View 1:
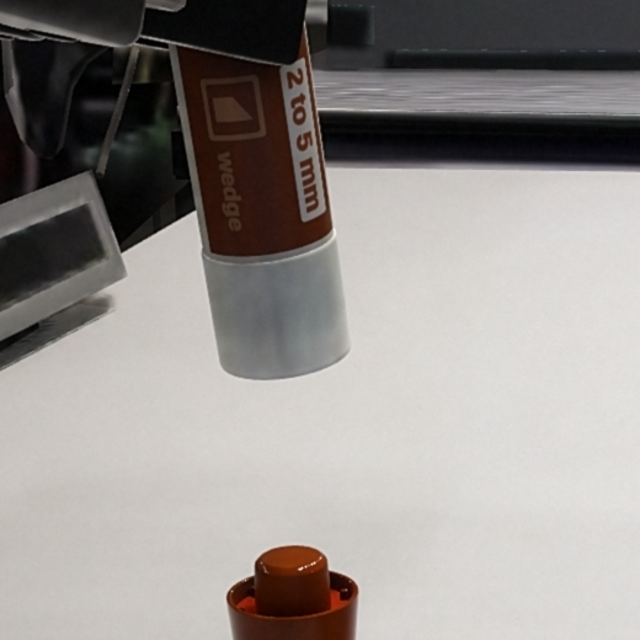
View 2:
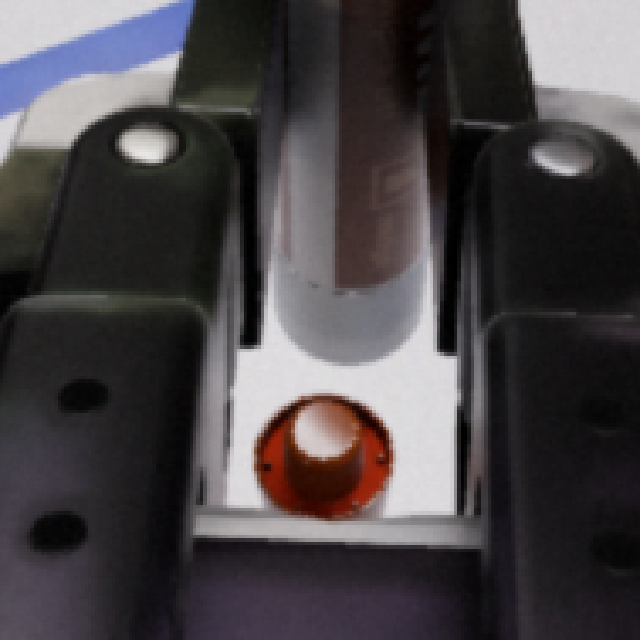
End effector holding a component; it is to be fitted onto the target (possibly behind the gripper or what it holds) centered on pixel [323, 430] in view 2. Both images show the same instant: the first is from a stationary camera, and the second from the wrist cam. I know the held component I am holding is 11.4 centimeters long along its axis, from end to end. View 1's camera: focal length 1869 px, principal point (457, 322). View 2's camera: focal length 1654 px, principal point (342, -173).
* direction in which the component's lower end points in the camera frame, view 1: [0.11, 0.93, 0.36]
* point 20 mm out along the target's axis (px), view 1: (284, 421)
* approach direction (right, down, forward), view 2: [0.00, 0.80, 0.60]
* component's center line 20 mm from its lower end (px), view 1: (264, 215)
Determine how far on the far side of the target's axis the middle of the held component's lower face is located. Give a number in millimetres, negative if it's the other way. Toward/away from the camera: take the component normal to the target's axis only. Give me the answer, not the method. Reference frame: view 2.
-2
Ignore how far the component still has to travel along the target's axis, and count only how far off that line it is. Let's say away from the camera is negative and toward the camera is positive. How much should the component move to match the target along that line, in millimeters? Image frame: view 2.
-2 mm
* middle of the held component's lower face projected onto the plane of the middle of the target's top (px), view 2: (347, 445)
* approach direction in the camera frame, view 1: [0.02, 0.97, 0.25]
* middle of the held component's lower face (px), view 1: (286, 354)
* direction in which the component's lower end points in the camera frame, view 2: [-0.01, 0.70, 0.71]
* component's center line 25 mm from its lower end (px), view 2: (352, 180)
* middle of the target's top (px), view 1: (290, 556)
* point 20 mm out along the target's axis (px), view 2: (323, 336)
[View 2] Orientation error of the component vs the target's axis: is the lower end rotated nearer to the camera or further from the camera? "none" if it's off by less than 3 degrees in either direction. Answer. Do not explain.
further
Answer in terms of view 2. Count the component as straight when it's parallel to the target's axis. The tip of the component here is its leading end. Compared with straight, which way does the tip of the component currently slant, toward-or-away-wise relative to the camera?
Away from the camera
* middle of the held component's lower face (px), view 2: (348, 296)
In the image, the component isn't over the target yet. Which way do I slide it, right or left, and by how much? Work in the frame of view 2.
Left, 3 mm
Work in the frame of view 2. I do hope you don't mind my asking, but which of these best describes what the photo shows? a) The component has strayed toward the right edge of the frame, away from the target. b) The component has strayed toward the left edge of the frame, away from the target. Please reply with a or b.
a
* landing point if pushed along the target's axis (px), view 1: (295, 565)
